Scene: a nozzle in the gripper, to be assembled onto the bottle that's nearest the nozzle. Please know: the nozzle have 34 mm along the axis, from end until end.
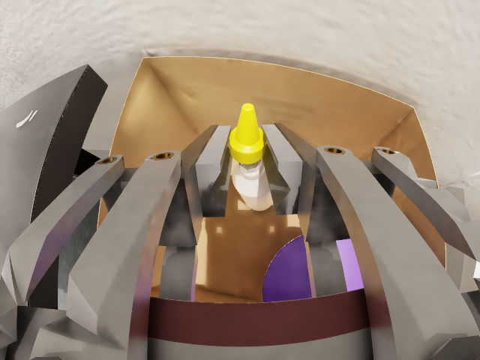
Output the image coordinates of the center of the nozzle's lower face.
[247, 149]
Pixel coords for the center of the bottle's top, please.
[249, 158]
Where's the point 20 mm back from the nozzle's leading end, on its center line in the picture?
[247, 126]
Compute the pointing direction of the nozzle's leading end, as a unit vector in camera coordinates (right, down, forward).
[0.02, 0.45, 0.89]
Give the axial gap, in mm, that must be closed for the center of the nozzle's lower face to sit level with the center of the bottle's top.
13.9 mm
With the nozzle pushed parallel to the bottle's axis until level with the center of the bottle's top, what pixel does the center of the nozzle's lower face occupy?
[249, 158]
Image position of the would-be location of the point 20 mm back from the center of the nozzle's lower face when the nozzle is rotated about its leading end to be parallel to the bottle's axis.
[242, 133]
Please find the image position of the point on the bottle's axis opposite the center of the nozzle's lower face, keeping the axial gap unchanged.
[246, 149]
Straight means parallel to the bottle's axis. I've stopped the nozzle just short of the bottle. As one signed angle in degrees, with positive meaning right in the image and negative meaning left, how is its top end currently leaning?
10°
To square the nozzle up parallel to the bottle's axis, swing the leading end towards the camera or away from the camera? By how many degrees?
9 degrees away
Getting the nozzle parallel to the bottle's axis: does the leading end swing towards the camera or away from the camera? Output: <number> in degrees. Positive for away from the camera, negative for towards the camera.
9
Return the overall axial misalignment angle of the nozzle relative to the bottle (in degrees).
13
